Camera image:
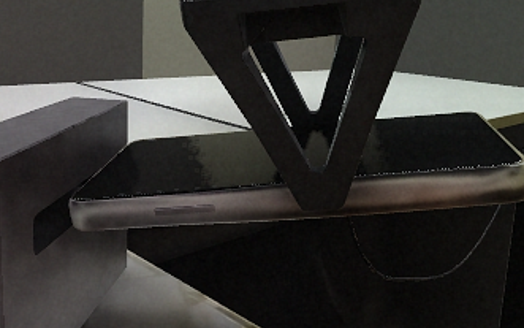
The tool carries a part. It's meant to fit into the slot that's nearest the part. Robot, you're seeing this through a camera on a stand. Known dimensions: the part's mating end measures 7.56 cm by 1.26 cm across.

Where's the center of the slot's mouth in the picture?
(81, 199)
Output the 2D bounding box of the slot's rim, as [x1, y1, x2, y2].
[32, 157, 116, 258]
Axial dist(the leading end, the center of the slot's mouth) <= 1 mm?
yes
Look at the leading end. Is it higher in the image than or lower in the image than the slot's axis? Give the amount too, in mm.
higher, 8.4 mm
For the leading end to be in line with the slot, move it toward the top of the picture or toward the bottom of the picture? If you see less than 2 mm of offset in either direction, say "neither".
down
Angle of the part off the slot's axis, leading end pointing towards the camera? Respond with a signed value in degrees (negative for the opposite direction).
-3.7
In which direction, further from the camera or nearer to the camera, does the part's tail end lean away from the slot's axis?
nearer
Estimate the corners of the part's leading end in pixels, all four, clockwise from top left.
(63, 200), (127, 141), (131, 164), (70, 230)
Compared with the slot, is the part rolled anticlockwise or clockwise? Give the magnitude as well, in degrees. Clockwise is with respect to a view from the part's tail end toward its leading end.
anticlockwise, 5.0°
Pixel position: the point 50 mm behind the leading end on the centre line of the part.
(218, 171)
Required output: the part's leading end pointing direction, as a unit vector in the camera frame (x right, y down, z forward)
[-0.99, 0.09, 0.11]
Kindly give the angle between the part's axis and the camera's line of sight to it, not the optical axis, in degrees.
66.7°
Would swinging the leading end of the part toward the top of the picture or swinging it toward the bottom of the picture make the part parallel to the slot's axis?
up
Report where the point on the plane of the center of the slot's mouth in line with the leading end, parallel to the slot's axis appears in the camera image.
(100, 180)
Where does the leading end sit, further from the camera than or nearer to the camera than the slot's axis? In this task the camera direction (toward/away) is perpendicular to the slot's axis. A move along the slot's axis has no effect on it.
further
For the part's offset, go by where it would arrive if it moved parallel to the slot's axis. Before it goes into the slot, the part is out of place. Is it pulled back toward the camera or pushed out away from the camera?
Pushed out
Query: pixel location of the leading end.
(102, 180)
